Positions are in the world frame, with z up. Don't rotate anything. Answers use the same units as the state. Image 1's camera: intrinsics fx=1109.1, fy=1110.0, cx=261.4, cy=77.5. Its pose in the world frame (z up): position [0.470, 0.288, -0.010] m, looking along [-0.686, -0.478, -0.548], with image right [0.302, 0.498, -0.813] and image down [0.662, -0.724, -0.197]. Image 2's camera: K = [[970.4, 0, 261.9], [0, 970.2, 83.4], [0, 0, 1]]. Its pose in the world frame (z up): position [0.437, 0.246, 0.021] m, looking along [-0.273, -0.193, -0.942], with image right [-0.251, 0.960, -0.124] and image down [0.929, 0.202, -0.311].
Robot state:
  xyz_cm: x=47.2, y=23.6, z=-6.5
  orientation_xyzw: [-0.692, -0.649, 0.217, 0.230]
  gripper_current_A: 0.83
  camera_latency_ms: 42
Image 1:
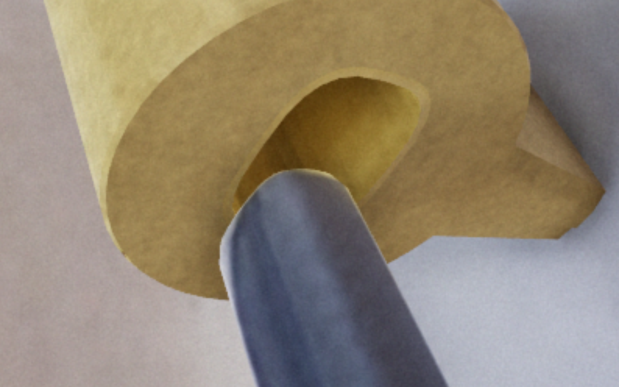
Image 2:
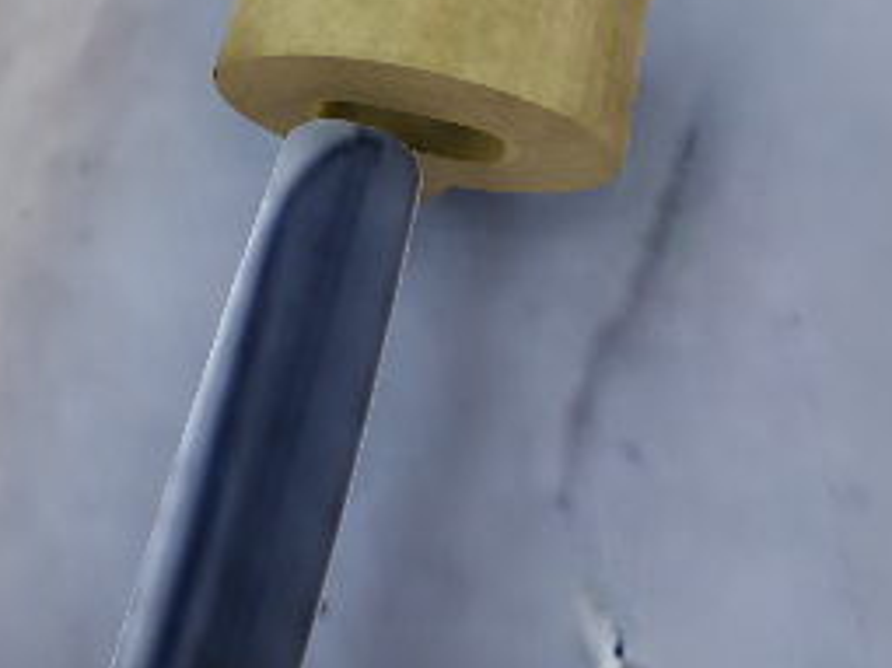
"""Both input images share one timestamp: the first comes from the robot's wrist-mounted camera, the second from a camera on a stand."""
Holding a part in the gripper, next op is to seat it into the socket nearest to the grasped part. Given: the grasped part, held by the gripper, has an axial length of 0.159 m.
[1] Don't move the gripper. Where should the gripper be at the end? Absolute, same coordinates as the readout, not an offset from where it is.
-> x=47.2, y=23.6, z=-6.5
